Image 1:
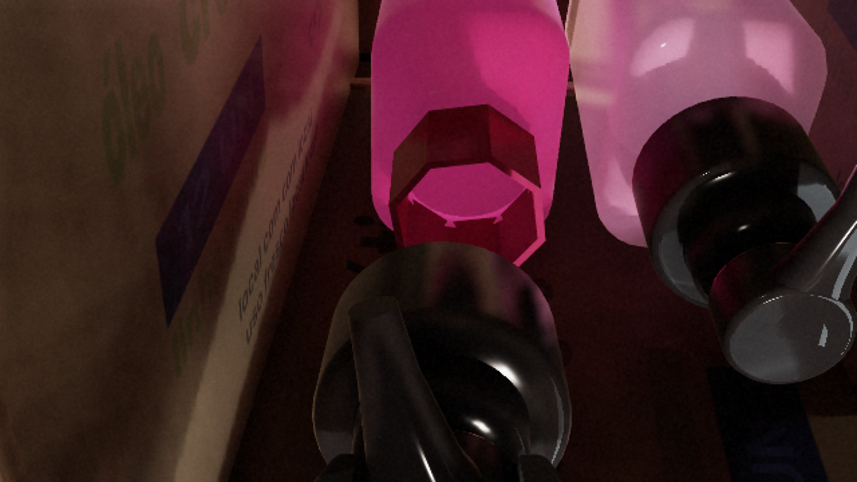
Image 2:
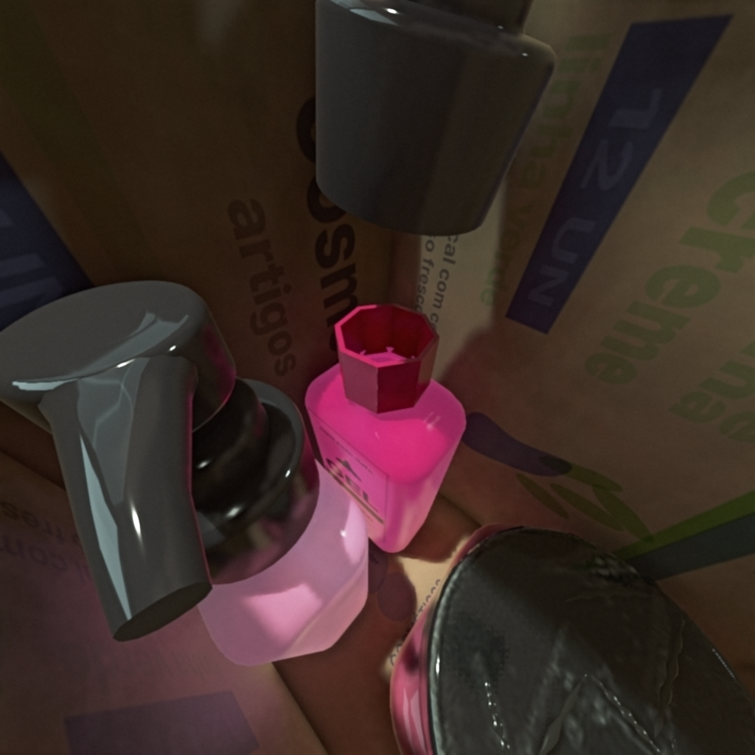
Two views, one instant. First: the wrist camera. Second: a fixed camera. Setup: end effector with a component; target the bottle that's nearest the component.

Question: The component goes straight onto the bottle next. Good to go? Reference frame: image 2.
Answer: Not yet. Tilt the component's tail end 10 deg left and 7 deg to the far side, pivoting on its leading end. Shift the component 2.3 mm left and 3.5 mm to the near side. Then guide it straight on.
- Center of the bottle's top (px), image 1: (467, 223)
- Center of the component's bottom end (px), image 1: (442, 345)
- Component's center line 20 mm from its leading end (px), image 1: (441, 418)
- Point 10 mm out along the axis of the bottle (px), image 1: (468, 255)
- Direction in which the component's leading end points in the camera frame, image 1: [0.02, -0.40, 0.92]
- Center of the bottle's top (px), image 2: (386, 330)
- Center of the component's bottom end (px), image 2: (403, 190)
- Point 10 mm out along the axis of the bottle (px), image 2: (387, 299)
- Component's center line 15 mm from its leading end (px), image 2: (426, 87)
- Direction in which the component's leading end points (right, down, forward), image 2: [-0.17, 0.58, 0.80]
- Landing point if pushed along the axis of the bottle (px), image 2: (394, 324)
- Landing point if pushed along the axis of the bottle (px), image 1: (445, 223)
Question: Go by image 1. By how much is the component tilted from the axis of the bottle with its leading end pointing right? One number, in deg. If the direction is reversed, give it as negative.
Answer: 0
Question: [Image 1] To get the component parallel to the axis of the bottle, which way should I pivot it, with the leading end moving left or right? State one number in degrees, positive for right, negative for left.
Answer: 0
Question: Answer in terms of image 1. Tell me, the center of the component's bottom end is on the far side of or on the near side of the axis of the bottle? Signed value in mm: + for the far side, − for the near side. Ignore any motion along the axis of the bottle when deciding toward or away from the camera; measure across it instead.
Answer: 0.1
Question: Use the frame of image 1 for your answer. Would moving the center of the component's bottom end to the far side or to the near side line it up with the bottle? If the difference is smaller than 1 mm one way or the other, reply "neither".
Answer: neither
